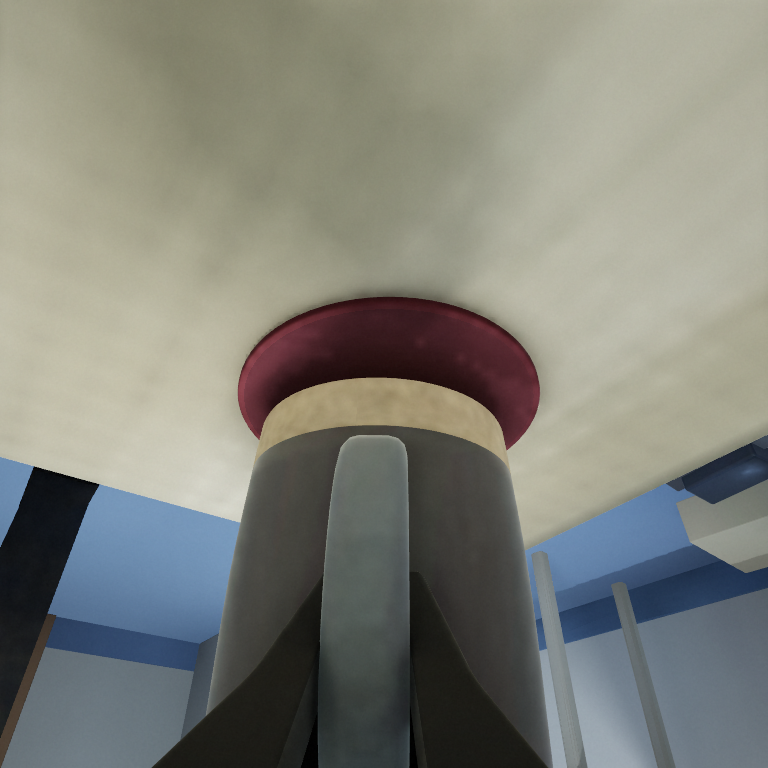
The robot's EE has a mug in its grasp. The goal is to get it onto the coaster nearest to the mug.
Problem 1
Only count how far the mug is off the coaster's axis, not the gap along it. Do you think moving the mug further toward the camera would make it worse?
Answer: No
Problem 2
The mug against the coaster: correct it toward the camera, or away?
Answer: toward the camera
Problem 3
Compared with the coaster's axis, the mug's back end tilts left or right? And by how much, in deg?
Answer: 1 deg left
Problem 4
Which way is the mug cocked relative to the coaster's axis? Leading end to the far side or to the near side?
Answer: near side
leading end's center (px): [383, 440]
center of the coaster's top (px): [388, 412]
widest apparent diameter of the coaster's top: 303 px
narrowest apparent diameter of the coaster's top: 183 px
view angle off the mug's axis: 63 deg
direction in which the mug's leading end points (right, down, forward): [0.02, -0.84, 0.54]
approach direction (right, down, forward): [0.00, -0.77, 0.64]
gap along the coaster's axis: 5.4 mm
